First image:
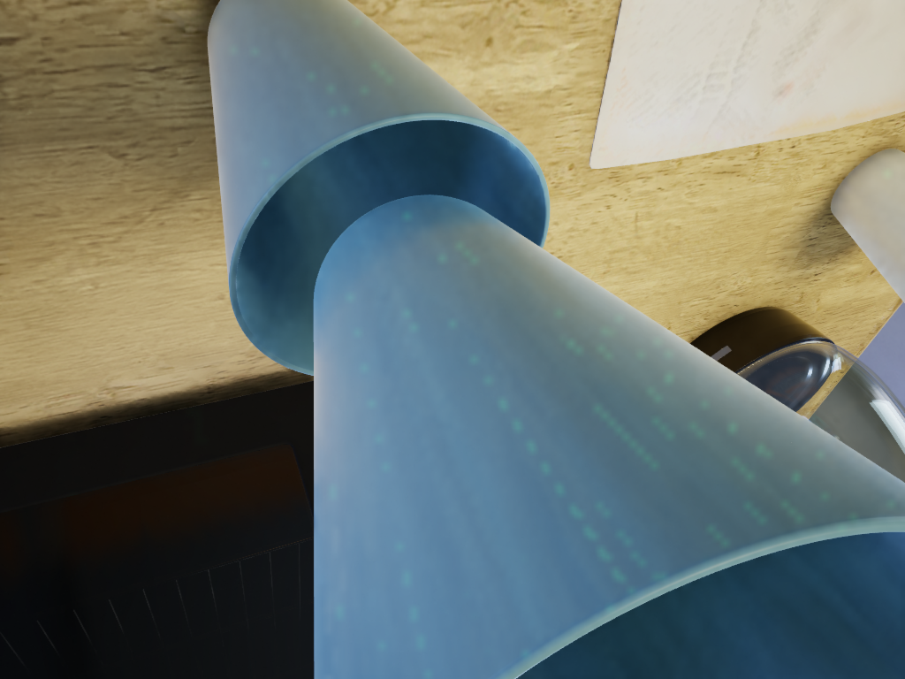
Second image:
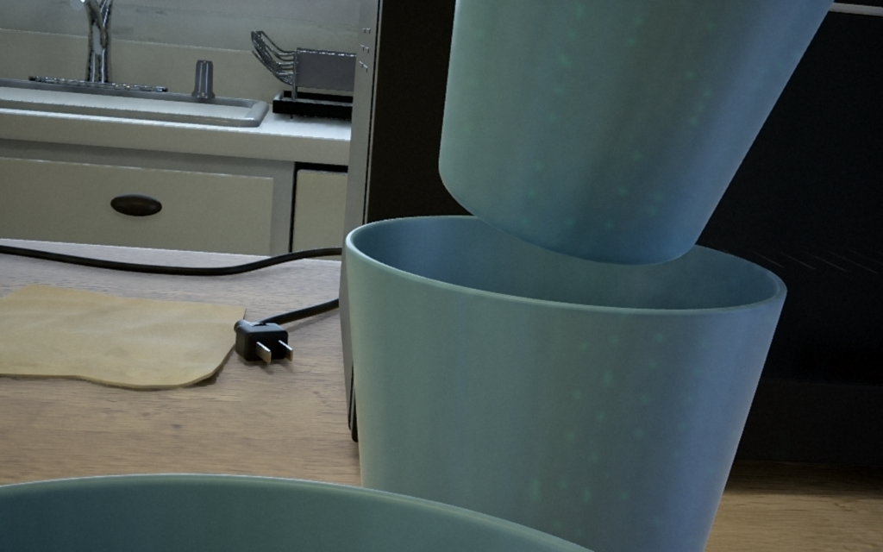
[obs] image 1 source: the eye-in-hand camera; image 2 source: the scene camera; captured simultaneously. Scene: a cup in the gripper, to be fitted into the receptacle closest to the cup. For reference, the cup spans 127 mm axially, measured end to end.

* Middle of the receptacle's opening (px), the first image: (400,265)
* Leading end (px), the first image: (417,290)
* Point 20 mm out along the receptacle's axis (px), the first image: (428,318)
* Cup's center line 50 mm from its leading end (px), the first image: (481,407)
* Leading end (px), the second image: (564,206)
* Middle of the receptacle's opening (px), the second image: (562,255)
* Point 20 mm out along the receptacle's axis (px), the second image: (574,156)
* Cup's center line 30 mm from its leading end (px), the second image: (610,63)
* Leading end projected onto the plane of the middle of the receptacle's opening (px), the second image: (558,255)
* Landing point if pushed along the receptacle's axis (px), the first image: (403,265)
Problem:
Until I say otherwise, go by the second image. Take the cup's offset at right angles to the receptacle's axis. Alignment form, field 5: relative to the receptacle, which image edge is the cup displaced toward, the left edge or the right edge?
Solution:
Left edge
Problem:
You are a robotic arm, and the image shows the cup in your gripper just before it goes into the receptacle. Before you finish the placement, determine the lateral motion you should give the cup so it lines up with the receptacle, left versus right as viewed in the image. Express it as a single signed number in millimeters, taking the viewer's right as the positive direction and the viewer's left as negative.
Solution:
+0.8 mm
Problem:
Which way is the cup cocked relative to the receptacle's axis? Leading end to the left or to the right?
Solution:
Left
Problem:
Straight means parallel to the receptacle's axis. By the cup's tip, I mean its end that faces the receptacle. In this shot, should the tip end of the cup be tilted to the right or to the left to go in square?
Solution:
It should be tilted to the right.
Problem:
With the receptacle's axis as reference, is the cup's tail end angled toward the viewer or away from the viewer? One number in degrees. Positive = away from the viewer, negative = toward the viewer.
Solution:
-13
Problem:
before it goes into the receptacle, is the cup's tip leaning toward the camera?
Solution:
no
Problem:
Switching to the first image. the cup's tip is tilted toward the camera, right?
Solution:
no
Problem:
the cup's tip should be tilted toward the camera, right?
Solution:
yes
